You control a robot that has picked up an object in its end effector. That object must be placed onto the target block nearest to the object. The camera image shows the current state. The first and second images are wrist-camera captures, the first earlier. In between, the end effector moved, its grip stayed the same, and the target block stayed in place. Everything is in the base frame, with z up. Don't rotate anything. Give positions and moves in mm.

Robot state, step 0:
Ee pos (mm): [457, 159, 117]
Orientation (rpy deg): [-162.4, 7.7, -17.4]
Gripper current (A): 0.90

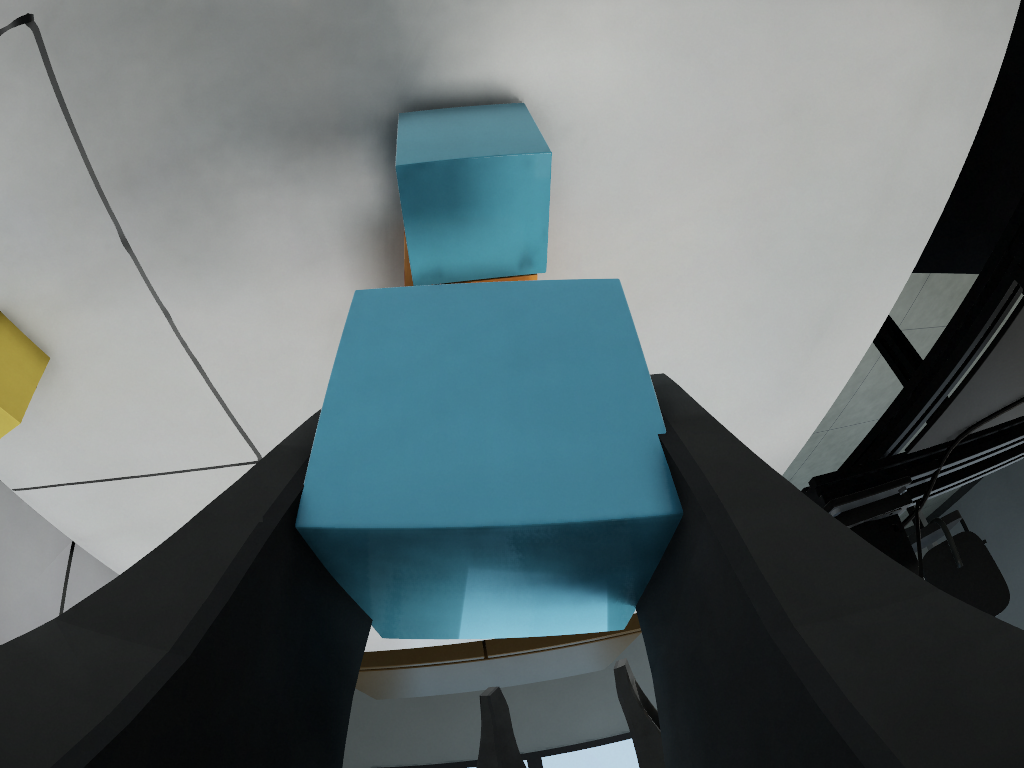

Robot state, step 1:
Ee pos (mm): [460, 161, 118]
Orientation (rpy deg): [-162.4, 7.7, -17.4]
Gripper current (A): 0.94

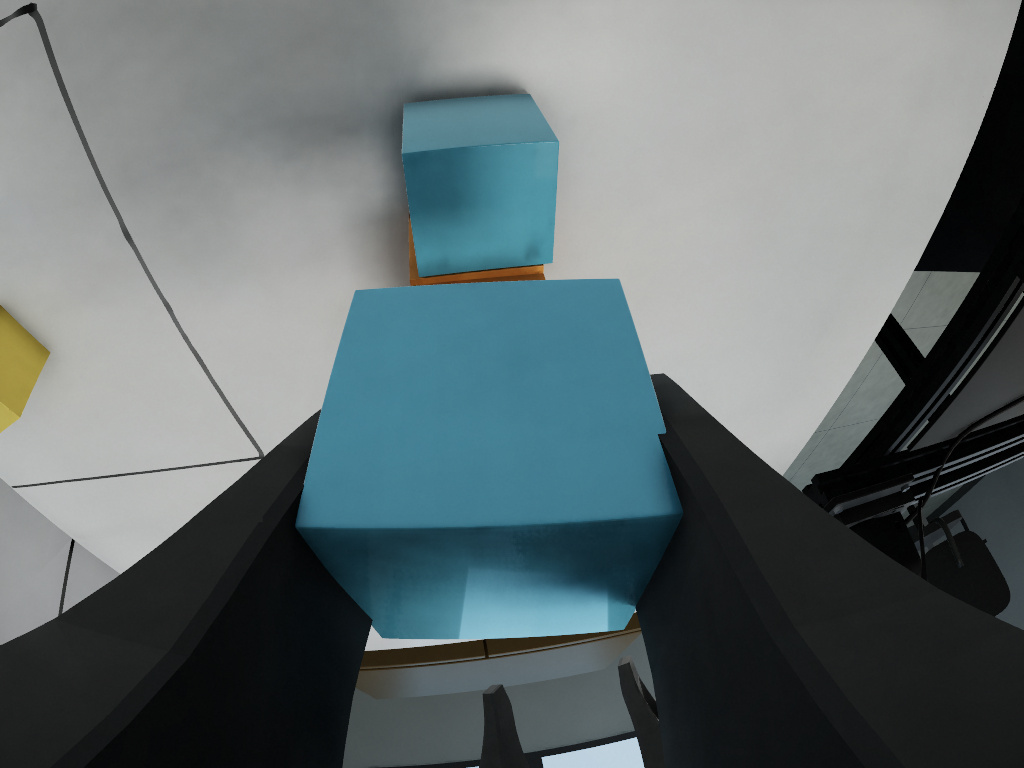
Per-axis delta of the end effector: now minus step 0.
[3, 2, 1]
